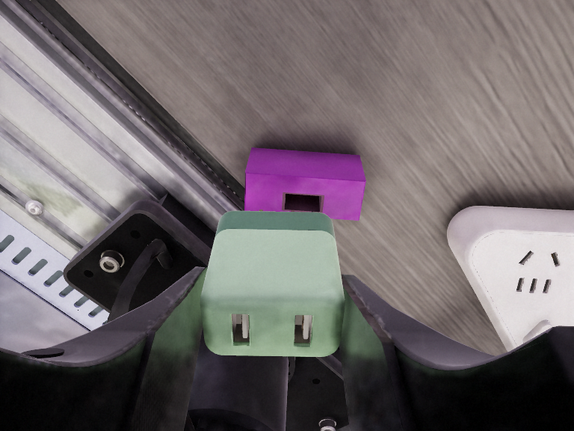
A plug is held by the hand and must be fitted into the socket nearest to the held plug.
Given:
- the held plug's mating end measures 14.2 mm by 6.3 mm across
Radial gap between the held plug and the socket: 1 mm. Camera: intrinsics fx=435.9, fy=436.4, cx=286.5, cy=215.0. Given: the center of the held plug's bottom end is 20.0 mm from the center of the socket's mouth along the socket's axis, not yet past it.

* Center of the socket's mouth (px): (302, 202)
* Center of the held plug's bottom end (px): (276, 215)
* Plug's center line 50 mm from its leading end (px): (273, 303)
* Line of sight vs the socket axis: 30°
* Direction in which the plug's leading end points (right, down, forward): [0.00, -0.54, 0.84]
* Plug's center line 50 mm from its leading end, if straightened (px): (267, 301)
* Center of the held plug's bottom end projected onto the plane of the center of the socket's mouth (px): (279, 191)
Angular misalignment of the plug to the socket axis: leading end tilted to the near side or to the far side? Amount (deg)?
Near side, 1°
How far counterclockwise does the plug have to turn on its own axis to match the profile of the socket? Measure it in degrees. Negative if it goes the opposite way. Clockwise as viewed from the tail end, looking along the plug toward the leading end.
-2
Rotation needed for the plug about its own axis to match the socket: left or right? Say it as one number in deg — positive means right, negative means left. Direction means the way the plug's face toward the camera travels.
2
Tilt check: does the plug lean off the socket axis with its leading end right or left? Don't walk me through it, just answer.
Left
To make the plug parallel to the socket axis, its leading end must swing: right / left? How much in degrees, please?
Right, 2°
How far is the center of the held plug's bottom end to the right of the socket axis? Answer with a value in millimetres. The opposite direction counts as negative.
-11
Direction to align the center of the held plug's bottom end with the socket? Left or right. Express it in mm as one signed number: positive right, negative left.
11
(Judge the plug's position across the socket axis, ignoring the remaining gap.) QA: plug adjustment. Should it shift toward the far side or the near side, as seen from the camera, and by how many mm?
Far side, 5 mm
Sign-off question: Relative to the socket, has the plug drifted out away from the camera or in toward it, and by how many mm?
In toward the camera, 5 mm
